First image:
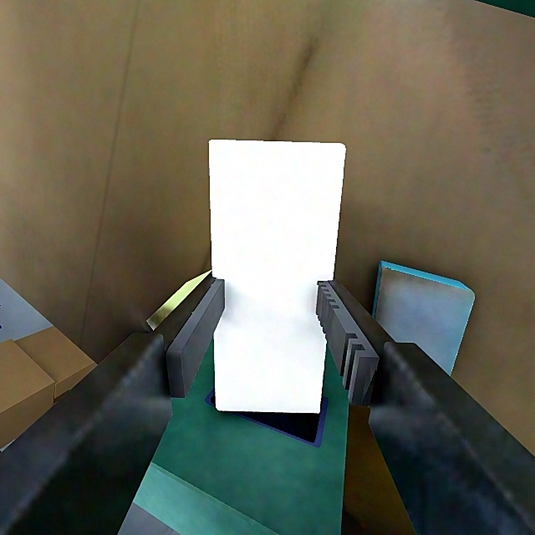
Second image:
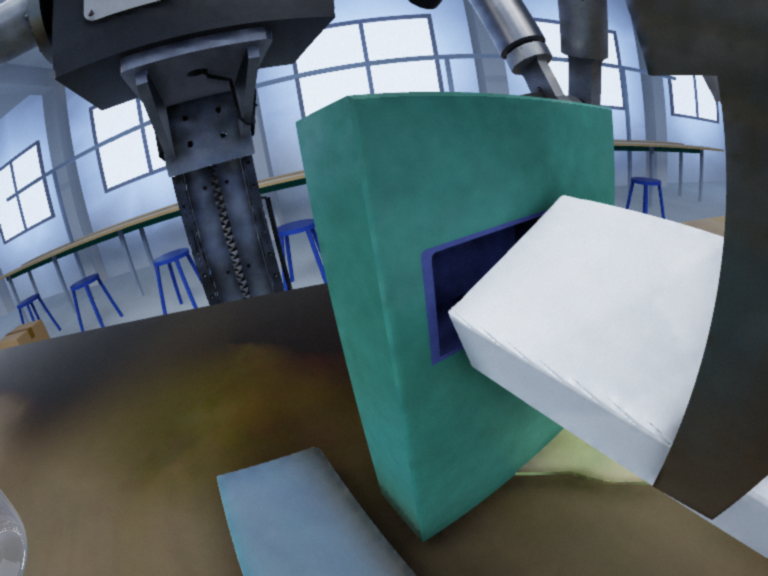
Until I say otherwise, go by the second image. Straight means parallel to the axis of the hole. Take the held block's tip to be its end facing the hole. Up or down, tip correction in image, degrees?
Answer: Down 2°
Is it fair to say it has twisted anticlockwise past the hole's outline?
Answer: Yes
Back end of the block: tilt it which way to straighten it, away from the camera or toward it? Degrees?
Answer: Toward the camera, 3°
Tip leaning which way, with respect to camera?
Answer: Toward the camera.
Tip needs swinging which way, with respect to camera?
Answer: Away from the camera.
